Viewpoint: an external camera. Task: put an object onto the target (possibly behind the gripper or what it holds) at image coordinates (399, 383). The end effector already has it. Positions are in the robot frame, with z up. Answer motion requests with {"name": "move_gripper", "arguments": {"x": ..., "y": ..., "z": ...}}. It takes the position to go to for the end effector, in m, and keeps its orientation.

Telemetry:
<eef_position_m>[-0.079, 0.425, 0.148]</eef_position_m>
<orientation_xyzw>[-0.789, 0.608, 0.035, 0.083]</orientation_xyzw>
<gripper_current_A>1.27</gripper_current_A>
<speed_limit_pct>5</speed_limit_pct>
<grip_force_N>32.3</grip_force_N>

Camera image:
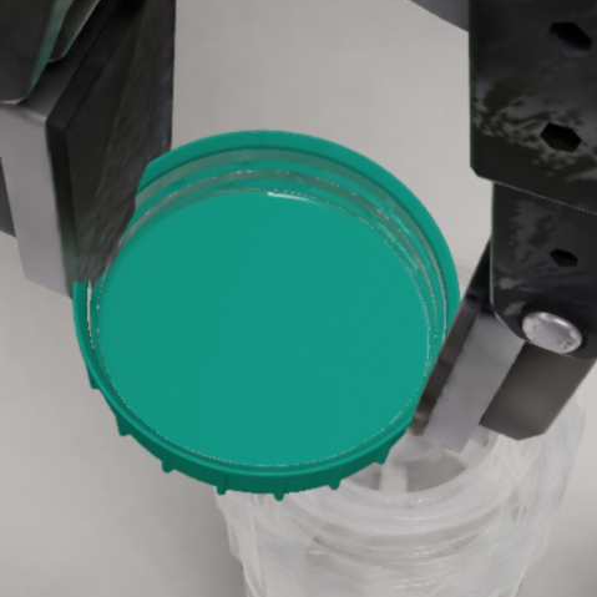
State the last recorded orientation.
[-0.789, 0.608, 0.035, 0.083]
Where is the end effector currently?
[-0.079, 0.425, 0.148]
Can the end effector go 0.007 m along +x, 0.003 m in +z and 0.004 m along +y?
{"name": "move_gripper", "arguments": {"x": -0.072, "y": 0.429, "z": 0.151}}
